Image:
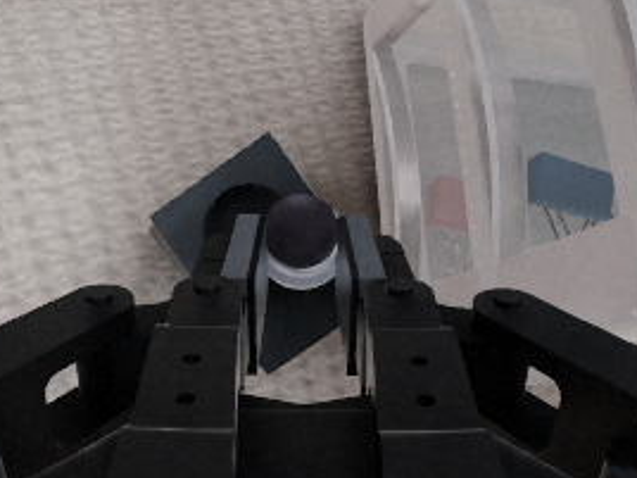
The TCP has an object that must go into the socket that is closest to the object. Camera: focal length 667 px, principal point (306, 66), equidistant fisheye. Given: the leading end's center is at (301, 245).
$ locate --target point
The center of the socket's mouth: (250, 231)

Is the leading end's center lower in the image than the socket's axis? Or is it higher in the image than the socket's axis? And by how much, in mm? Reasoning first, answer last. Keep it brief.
Leading end at (301, 245), socket at (250, 231)
Gap along the axis ≈ 10.0 mm
Pushed straight in, it lands at (301, 239)
Its miss has a component of 7.4 px toward the bottom of the picture
Scale that way ≈ 3.67 px/mm
Offset = 7.4 / 3.67 = 2.0 mm
=> Lower, 2.0 mm
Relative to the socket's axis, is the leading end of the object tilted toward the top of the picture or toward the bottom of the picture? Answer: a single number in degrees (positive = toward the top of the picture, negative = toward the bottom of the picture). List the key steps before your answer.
Leading end at (301, 245)
10 mm back along its center line: (302, 237)
If it were straight, that would be at (302, 251)
The difference has a component of 14.1 px toward the top of the picture
At about 4.12 px/mm, that's 14.1 / 4.12 = 3.4 mm
Its rear end leans asin(3.4 / 10) = 20° that way, so its leading end points toward the bottom of the picture
=> -20
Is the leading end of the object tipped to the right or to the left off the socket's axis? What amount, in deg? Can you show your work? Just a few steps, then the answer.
Leading end at (301, 245)
10 mm back along its center line: (302, 237)
If it were straight, that would be at (302, 251)
The difference has a component of 0.2 px to the right
At about 4.21 px/mm, that's 0.2 / 4.21 = 0.0 mm
Its rear end leans asin(0.0 / 10) = 0° that way
=> 0°
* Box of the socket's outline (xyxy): [202, 184, 298, 278]
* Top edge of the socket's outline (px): (250, 184)
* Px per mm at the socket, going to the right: 3.7
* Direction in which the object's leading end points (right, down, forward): [-0.02, 0.45, 0.89]
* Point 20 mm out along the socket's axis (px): (244, 242)
